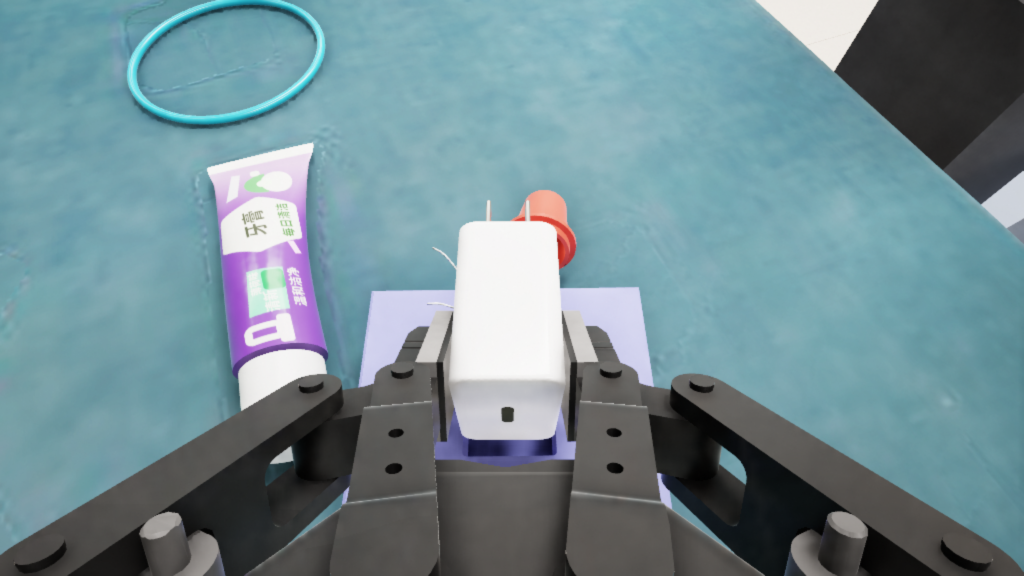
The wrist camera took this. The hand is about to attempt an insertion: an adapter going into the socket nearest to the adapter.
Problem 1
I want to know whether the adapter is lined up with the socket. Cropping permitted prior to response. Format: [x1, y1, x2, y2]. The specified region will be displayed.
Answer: [400, 240, 690, 530]
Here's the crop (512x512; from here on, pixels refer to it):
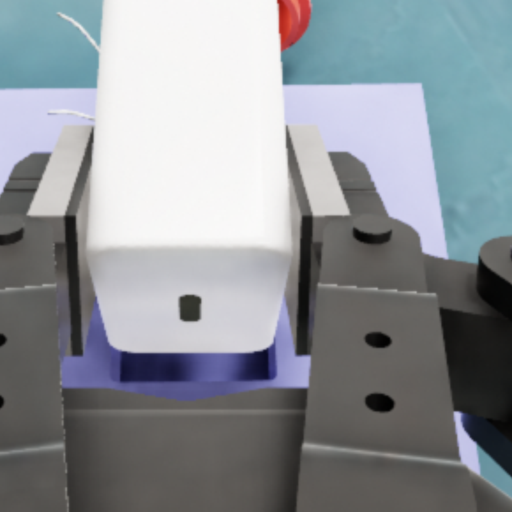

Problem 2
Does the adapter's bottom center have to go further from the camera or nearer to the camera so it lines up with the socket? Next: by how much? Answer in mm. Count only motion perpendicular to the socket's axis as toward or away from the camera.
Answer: nearer, 3 mm

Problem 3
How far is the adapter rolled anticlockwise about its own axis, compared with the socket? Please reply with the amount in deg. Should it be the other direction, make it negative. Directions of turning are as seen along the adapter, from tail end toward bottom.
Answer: -1

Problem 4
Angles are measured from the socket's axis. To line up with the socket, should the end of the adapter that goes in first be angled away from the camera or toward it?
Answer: away

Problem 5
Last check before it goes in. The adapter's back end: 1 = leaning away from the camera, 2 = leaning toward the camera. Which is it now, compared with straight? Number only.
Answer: 1

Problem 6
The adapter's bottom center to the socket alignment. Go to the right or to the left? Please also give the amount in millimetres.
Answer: 0 mm

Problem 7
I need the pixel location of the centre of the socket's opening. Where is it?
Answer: (192, 247)

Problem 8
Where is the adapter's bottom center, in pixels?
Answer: (191, 226)

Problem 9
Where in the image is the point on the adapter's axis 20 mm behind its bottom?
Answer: (190, 180)

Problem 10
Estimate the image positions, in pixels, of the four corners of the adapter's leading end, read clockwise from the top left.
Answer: (130, 117), (252, 117), (262, 354), (119, 354)

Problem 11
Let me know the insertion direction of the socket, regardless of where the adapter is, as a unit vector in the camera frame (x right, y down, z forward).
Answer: [0.01, 0.49, 0.87]

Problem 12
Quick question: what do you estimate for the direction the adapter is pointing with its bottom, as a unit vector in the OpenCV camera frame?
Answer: [0.00, 0.55, 0.84]

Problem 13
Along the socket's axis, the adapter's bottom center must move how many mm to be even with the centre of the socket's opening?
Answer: 4 mm

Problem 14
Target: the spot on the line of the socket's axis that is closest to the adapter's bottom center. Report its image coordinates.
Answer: (192, 239)

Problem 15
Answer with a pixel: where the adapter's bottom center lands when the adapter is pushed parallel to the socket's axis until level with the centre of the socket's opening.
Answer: (191, 234)
